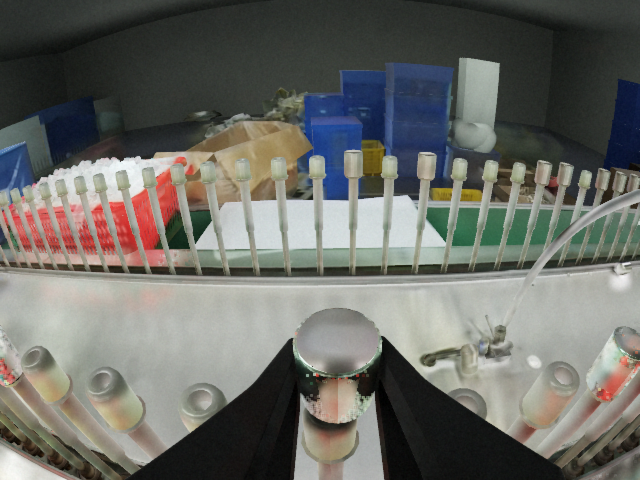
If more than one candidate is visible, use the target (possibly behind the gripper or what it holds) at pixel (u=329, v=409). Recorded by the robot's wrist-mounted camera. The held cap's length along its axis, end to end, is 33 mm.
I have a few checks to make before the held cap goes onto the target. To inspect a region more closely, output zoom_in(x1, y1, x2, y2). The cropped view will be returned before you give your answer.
zoom_in(210, 280, 410, 480)
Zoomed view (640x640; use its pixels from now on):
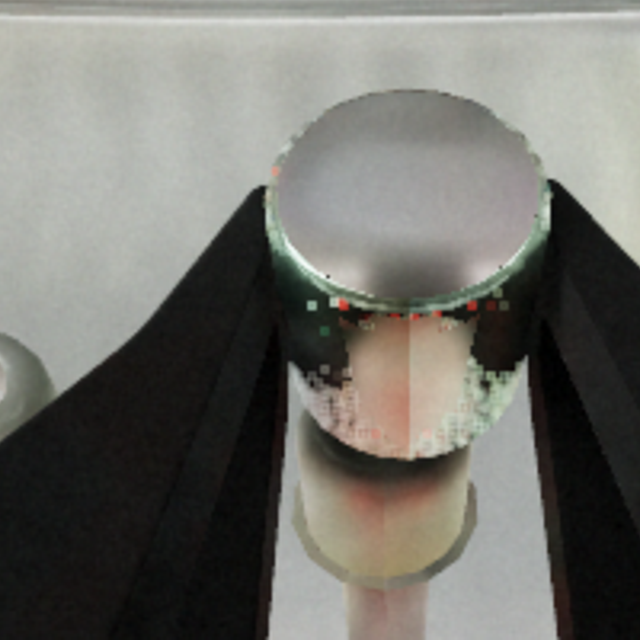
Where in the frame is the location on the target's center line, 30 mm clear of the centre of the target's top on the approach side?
(383, 254)
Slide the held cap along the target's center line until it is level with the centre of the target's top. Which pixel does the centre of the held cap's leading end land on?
(406, 379)
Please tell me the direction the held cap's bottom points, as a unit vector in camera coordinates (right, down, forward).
[0.04, 0.81, 0.58]
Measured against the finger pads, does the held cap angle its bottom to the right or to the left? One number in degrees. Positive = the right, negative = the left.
0
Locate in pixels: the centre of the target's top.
(383, 413)
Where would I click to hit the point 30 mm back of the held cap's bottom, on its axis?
(407, 201)
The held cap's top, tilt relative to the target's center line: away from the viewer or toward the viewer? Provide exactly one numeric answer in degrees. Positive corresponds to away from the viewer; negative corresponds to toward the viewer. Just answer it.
-5
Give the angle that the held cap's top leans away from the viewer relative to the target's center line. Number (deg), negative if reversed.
-5
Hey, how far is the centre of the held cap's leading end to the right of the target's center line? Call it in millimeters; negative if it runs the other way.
2.5
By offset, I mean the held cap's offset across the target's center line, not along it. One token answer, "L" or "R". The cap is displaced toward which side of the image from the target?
R
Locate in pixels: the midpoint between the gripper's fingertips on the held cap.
(406, 226)
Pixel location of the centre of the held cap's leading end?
(407, 356)
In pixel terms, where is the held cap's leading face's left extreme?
(292, 354)
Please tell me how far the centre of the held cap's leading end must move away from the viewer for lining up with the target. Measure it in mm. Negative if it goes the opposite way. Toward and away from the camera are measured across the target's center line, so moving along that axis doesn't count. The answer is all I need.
-4.7
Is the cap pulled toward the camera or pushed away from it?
pushed
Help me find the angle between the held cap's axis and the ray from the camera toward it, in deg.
28°
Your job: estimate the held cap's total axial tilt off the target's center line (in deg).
5°
